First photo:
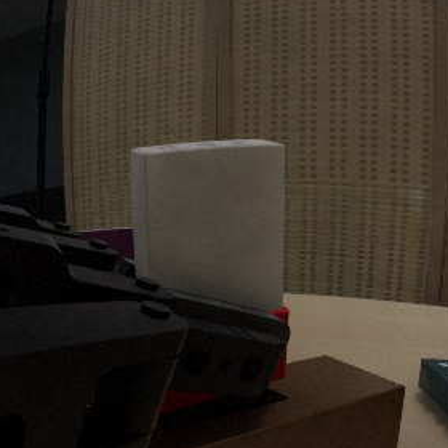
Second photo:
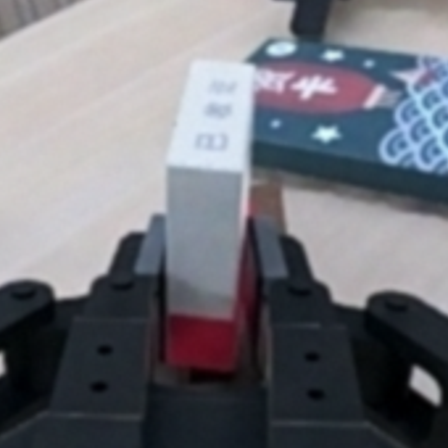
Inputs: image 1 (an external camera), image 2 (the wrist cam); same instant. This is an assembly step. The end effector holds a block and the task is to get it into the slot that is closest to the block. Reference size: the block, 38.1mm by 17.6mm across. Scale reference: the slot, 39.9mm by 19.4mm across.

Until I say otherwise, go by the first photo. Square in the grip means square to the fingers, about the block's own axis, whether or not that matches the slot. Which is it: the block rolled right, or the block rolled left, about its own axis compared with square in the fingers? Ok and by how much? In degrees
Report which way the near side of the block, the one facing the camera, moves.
Left, 6 degrees
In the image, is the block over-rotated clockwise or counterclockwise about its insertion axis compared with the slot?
clockwise
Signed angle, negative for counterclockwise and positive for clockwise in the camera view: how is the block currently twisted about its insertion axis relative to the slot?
7°
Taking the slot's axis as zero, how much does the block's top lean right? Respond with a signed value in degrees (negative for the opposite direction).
-1
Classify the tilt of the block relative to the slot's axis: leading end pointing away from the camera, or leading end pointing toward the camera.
Away
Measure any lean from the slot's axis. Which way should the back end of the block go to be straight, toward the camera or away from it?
Away from the camera, by 14°.
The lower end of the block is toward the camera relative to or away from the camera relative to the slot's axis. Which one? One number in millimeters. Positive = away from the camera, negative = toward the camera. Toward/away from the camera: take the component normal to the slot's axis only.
1
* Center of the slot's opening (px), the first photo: x=215, y=402
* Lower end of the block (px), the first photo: x=213, y=379
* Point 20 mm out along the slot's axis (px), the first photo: x=213, y=336
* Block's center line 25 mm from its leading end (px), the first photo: x=210, y=299
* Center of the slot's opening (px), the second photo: x=216, y=322
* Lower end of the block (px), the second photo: x=208, y=305
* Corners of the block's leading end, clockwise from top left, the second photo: x=186, y=247, x=247, y=254, x=233, y=372, x=162, y=363
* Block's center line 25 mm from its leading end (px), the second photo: x=210, y=245
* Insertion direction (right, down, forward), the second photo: [0.20, 0.81, 0.55]
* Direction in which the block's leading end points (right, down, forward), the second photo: [0.01, 0.74, 0.67]
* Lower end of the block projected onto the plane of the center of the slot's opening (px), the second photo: x=212, y=322
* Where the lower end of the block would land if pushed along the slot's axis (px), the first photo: x=214, y=401
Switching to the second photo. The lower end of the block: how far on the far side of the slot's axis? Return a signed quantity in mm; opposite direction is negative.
1
